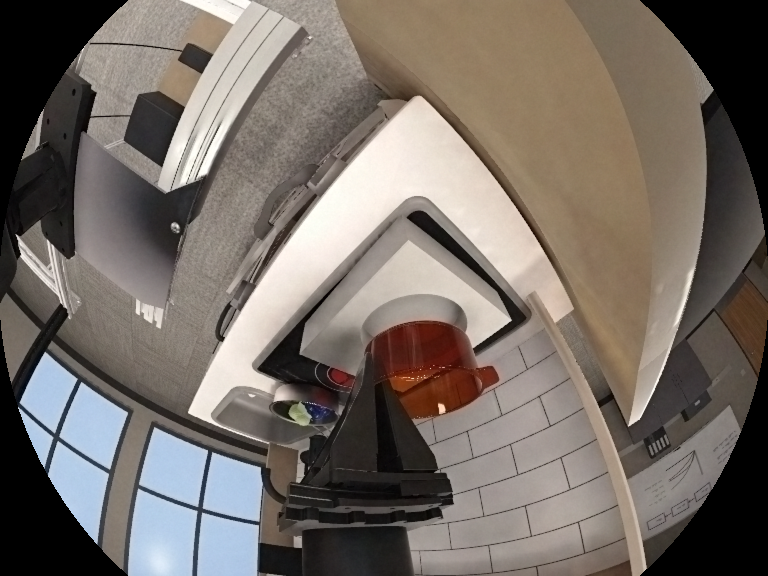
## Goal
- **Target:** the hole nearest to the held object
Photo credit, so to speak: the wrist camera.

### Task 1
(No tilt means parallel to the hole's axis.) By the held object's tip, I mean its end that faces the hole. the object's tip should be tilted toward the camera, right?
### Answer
no

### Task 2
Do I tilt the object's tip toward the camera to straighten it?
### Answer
No.

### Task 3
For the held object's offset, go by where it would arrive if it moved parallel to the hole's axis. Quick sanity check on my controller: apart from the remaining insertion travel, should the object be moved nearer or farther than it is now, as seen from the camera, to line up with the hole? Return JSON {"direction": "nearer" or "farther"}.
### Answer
{"direction": "nearer"}

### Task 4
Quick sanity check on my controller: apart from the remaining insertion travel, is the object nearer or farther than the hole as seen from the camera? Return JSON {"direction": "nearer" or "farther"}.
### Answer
{"direction": "farther"}
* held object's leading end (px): [417, 352]
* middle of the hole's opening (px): [415, 334]
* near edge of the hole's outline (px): [408, 295]
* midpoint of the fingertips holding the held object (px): [370, 359]
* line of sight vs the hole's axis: 51°
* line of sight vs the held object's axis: 57°
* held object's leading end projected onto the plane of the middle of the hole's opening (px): [415, 339]
